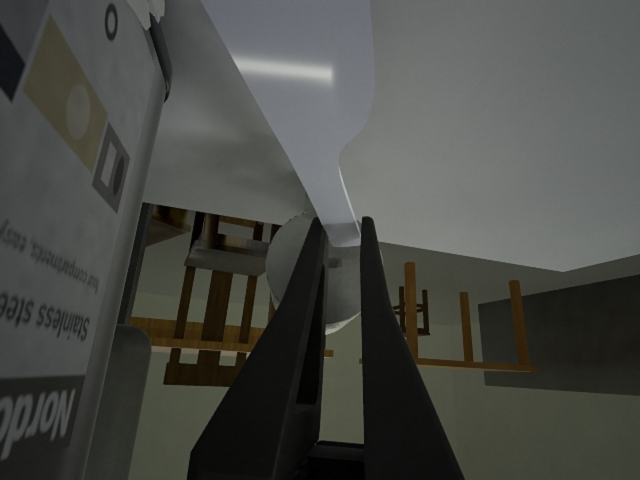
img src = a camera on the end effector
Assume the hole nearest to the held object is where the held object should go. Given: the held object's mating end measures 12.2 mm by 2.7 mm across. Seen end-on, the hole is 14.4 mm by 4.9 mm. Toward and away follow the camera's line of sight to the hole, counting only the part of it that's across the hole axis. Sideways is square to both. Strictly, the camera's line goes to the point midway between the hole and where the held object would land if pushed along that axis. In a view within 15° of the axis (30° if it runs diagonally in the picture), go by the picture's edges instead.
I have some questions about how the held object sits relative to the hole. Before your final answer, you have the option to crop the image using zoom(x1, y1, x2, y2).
zoom(290, 190, 410, 310)
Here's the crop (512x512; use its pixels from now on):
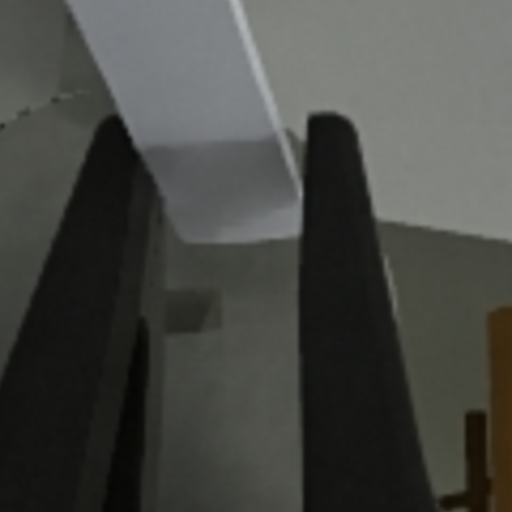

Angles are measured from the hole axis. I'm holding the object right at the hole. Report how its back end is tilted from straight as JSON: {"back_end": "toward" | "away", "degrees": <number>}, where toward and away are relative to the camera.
{"back_end": "toward", "degrees": 9}

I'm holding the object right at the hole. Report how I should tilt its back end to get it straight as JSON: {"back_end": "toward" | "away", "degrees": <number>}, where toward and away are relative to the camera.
{"back_end": "away", "degrees": 9}

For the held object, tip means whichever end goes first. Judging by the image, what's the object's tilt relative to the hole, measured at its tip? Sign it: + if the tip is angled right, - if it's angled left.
9°

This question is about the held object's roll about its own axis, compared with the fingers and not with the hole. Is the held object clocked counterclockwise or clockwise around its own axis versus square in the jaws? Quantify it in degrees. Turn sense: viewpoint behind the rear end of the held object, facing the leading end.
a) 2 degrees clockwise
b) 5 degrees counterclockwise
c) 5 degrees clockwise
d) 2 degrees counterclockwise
b

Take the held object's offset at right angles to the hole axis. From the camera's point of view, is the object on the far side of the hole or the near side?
The far side

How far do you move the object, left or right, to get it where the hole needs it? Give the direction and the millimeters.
5.8 mm left

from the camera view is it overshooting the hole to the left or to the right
to the right

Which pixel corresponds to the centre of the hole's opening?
(150, 313)

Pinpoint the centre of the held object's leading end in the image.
(246, 233)

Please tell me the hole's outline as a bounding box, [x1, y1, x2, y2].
[77, 287, 222, 337]

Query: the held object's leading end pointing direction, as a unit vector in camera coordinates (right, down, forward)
[0.13, 0.23, 0.96]

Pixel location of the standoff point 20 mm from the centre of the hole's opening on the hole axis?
(170, 253)

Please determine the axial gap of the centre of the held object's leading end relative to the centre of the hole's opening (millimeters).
7.6

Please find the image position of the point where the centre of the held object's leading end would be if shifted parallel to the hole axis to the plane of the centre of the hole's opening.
(235, 256)

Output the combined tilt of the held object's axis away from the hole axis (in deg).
13
